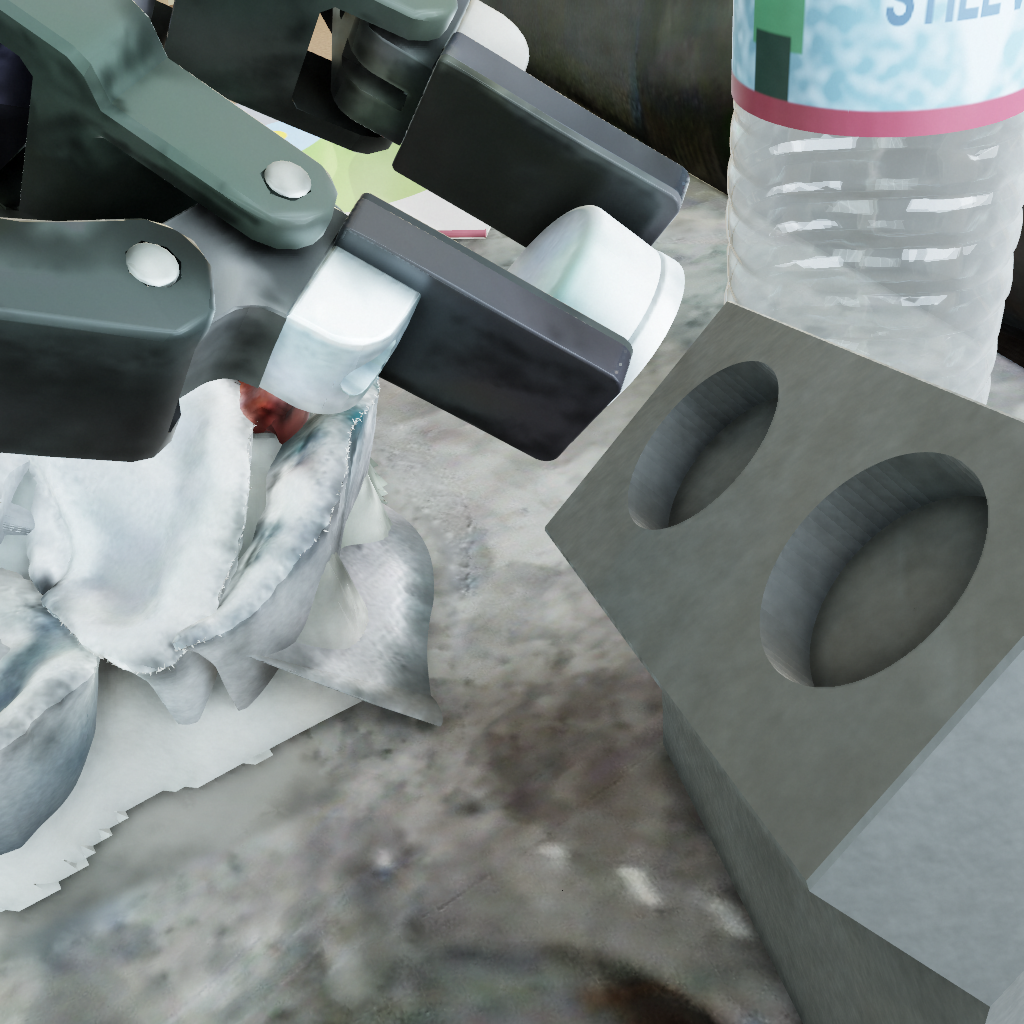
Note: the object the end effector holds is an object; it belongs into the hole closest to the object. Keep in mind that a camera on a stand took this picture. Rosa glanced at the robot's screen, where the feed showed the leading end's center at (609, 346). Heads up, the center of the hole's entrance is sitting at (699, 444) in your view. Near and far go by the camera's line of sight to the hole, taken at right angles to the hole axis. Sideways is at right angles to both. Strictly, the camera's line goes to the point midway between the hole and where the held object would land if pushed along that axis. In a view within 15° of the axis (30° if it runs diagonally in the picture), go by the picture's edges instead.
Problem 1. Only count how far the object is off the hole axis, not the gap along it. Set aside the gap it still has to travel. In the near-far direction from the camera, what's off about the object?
It's too near the camera.
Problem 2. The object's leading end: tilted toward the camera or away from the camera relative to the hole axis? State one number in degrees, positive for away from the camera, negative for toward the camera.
0
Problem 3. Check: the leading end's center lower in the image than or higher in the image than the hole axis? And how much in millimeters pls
higher, 2.6 mm
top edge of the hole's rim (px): (766, 364)
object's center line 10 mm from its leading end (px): (555, 302)
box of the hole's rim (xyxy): [627, 361, 778, 529]
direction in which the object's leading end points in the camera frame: [0.76, 0.53, 0.38]
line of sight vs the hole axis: 63 degrees
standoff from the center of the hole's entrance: 21.3 mm
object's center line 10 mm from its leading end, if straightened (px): (555, 302)
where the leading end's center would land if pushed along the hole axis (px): (715, 434)
